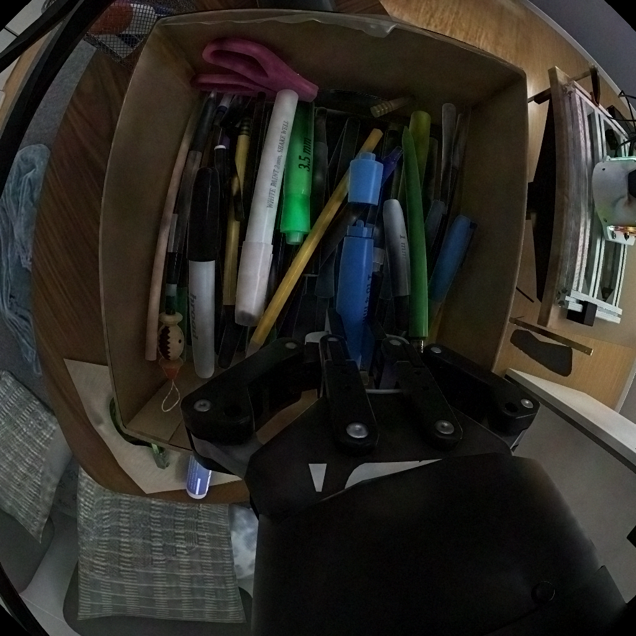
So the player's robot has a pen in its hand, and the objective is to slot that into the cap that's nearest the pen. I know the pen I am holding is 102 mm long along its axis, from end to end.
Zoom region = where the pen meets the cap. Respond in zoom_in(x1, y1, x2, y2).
zoom_in(270, 180, 430, 340)
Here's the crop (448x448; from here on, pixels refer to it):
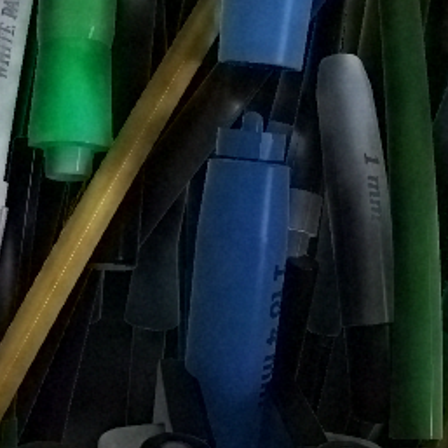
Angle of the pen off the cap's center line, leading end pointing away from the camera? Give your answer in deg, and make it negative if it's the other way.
0.8
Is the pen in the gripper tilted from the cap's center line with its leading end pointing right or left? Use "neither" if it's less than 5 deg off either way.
neither
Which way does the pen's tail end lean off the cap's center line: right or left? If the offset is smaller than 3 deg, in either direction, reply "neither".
neither
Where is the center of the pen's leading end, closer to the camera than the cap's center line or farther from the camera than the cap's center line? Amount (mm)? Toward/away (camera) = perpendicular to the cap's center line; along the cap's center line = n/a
Hard to tell from this view: probably between 10.0 mm closer and 12.0 mm farther. A closer look or another angle would help.
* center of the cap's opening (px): (259, 65)
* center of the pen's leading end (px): (253, 111)
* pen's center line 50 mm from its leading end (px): (229, 365)
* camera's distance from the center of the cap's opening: 16.0 cm
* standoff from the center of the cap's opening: 9.0 mm
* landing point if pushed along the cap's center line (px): (258, 64)
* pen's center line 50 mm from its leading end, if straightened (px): (224, 363)
